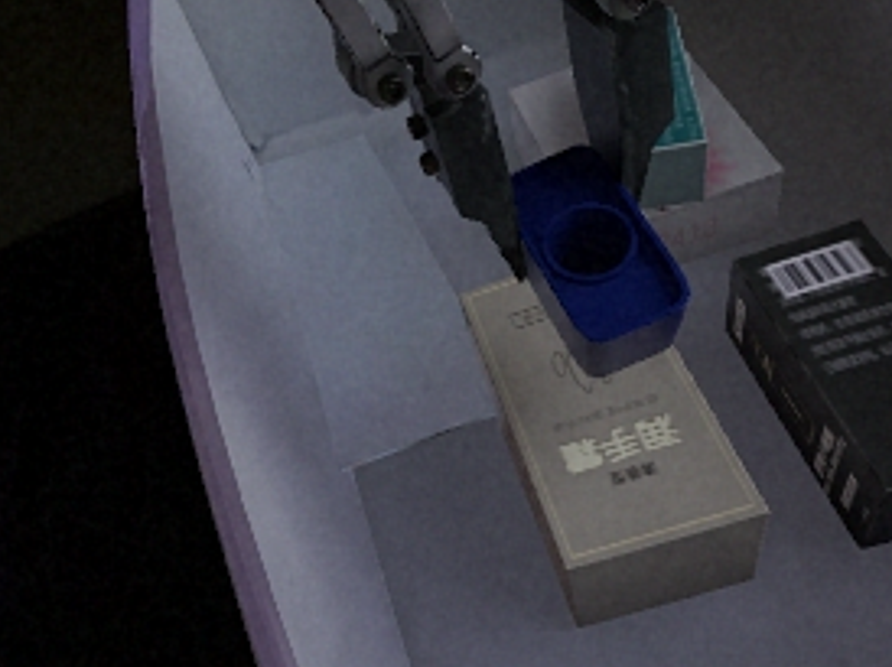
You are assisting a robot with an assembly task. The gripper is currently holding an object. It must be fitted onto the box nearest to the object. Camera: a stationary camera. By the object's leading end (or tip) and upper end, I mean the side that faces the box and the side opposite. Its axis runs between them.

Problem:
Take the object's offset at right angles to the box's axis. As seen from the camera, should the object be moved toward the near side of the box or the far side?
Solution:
near
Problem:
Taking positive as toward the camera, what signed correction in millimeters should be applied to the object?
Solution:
+4.3 mm
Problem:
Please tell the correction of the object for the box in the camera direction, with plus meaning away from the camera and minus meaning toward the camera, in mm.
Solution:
-4.3 mm
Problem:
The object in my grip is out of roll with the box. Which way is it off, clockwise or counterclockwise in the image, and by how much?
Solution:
Counterclockwise, by 7°.
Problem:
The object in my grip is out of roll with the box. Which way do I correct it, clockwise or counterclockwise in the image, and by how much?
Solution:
Clockwise, by 7°.
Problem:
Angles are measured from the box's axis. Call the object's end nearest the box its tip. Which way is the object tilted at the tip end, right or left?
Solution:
Left
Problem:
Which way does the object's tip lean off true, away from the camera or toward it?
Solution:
Away
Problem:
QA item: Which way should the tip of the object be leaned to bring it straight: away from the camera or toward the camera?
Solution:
The tip should be leaned 11° toward the camera.
